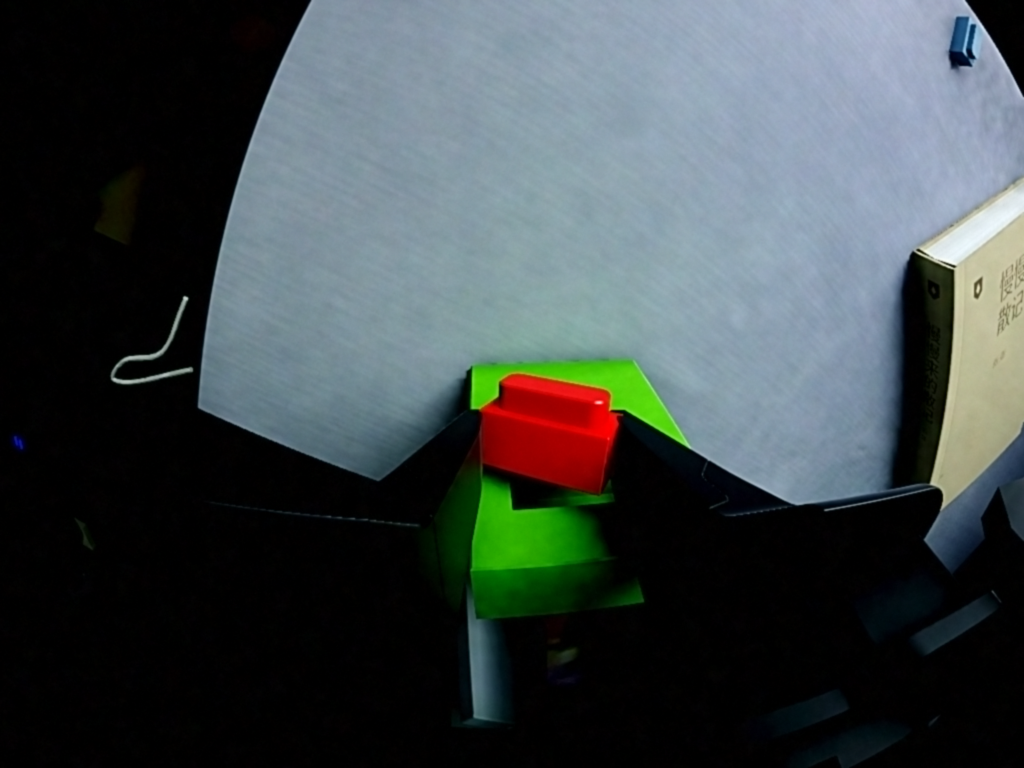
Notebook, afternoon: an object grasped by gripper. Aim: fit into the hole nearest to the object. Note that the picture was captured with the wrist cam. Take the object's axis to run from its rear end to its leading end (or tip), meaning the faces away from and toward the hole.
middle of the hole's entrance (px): (575, 483)
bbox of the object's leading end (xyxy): [477, 440, 616, 496]
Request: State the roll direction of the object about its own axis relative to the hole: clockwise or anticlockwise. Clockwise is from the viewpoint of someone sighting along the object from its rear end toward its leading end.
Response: clockwise
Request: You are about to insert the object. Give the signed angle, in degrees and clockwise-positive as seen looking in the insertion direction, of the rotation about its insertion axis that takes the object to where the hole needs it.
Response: -31°
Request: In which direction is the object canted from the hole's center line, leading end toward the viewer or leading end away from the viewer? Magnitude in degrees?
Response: toward, 10 degrees
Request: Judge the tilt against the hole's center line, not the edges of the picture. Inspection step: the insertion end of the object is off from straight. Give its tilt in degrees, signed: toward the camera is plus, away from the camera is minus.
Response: 10°
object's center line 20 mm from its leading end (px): (552, 393)
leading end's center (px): (547, 466)
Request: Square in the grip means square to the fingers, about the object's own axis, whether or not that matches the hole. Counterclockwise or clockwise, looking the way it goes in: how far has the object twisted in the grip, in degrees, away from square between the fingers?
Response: clockwise, 28 degrees
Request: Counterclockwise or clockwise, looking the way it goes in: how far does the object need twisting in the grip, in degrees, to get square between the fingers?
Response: counterclockwise, 28 degrees
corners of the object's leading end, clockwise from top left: (477, 463), (504, 440), (616, 467), (600, 496)
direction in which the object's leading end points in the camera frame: [-0.02, 0.94, 0.34]
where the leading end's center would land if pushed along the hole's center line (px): (546, 483)
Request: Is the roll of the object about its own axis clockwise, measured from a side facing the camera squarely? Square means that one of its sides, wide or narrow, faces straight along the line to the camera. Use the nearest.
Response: yes
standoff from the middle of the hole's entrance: 6 mm
